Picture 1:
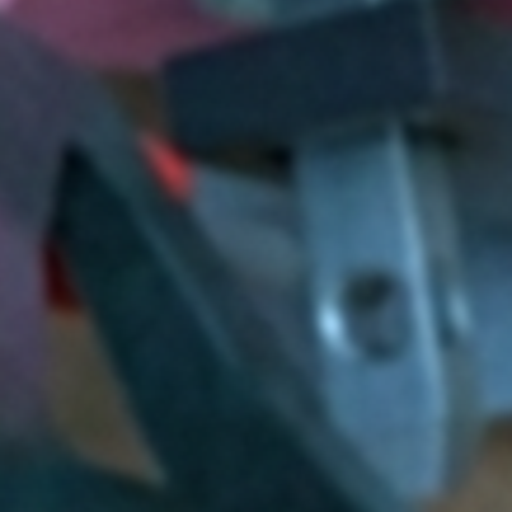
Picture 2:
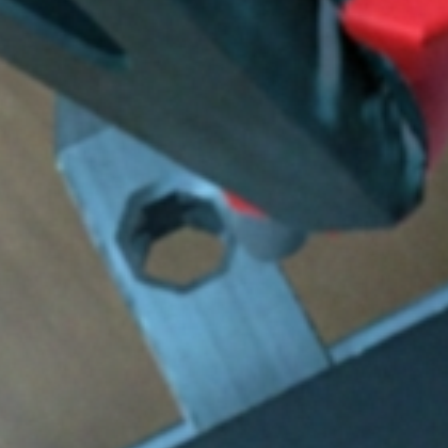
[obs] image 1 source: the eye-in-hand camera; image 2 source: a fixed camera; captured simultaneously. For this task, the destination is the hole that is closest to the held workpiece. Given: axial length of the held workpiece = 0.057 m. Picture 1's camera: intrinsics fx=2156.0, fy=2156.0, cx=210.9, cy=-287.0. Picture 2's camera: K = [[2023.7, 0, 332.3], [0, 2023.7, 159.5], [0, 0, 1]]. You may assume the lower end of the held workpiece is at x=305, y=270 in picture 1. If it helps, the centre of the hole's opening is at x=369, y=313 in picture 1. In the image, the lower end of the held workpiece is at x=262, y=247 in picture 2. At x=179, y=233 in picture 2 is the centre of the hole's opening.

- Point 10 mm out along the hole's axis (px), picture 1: x=321, y=306
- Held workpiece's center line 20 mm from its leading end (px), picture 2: x=296, y=153
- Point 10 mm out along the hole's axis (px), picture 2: x=168, y=188
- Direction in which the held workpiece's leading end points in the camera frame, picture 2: [-0.14, 0.34, 0.93]
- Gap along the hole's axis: 2.3 mm
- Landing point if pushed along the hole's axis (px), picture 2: x=263, y=257
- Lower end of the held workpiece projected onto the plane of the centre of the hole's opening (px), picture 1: x=315, y=272
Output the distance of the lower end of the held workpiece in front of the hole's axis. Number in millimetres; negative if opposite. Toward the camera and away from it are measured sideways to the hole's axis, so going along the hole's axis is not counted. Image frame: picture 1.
-5.9
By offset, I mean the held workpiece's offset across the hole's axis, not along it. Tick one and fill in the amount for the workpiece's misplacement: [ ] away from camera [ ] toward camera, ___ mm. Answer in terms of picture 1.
Away from camera, 5.9 mm
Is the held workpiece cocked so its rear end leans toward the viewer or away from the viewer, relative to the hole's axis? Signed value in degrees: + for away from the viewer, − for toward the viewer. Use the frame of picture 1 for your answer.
8
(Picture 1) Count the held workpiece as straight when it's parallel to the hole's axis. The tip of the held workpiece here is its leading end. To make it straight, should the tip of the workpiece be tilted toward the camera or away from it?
The tip should be tilted 8° away from the camera.
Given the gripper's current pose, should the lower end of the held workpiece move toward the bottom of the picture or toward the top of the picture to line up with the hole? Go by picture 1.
Down
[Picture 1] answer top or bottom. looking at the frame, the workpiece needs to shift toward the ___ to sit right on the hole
bottom
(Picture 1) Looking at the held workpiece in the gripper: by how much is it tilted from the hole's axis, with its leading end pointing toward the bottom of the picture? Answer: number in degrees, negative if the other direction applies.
1
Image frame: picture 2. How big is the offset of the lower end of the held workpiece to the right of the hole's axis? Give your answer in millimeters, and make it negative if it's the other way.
5.8
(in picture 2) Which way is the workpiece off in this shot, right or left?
It's off to the right.
